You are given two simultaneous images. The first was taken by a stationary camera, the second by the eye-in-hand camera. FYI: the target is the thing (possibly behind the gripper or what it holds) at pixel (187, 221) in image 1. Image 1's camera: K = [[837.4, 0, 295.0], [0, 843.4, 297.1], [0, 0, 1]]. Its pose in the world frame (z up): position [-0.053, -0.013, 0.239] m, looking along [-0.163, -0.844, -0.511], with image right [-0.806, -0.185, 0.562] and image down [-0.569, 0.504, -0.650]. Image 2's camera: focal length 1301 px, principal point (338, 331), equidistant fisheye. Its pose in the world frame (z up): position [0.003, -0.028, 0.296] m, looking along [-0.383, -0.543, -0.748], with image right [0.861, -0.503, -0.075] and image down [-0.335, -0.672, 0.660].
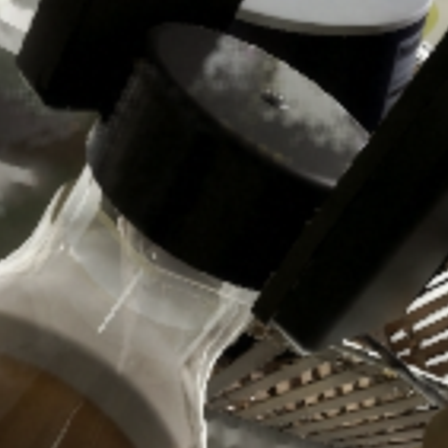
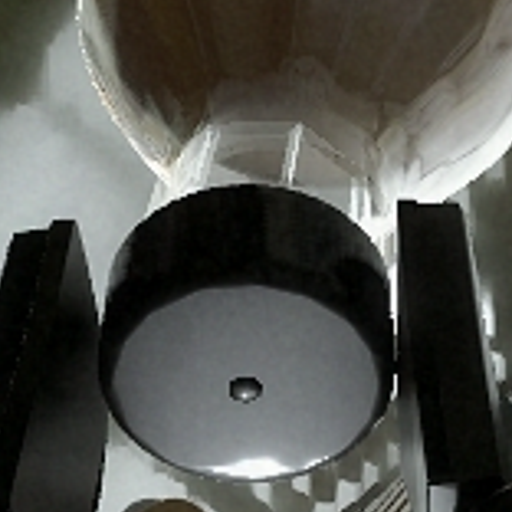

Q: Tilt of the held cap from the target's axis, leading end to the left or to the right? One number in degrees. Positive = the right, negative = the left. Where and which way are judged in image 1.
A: 4

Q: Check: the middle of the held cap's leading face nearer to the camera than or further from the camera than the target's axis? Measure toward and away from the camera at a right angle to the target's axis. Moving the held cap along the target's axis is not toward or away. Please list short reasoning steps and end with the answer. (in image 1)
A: Image 1: leading end at (215, 201), target at (187, 221)
Image 2: leading end at (249, 301), target at (254, 266)
Let g be the gap along the axis, d the offset away from image 1's camera, and s the offset to the right in image 1
s ≈ 1.2 mm
In image 1 it looks 3.6 mm out along the axis: 0.85 g + 0.52 d = 3.6
In image 2 it looks 0.2 mm across the axis (right is positive): 0.65 d - 0.76 s = 0.2
Solving: g = 3.2 mm, d = 1.7 mm
Answer: further

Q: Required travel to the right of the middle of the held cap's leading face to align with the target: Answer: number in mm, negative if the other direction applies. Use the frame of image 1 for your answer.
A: -1.2
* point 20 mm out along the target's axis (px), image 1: (288, 79)
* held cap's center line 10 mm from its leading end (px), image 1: (259, 128)
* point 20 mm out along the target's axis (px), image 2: (227, 400)
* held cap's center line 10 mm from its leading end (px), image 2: (244, 366)
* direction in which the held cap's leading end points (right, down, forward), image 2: [-0.01, -0.66, 0.75]
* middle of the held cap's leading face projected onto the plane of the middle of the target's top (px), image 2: (252, 281)
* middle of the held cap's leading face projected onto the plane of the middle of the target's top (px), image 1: (201, 221)

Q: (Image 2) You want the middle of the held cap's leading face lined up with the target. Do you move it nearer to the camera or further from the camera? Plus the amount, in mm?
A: nearer, 2.1 mm
